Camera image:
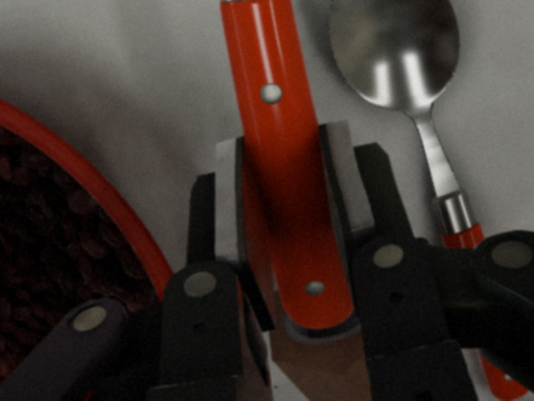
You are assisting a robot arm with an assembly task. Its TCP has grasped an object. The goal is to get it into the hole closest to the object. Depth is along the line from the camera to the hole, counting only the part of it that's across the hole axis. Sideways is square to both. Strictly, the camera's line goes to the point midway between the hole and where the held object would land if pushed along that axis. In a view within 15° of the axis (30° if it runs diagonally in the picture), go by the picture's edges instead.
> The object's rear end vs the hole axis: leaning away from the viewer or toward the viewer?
Away

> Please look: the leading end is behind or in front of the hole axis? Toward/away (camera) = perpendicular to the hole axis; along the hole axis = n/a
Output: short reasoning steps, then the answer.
Leading end at [325, 321], hole at [330, 311]
Gap along the axis ≈ 11.6 mm
Pushed straight in, it lands at [338, 341]
Its miss has a component of 30.5 px toward the viewer
Scale that way ≈ 2.99 px/mm
Offset = 30.5 / 2.99 = 10.2 mm
So: In front

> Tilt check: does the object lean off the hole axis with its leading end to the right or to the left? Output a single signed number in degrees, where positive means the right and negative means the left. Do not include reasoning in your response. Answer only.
-14
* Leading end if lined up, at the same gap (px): [316, 290]
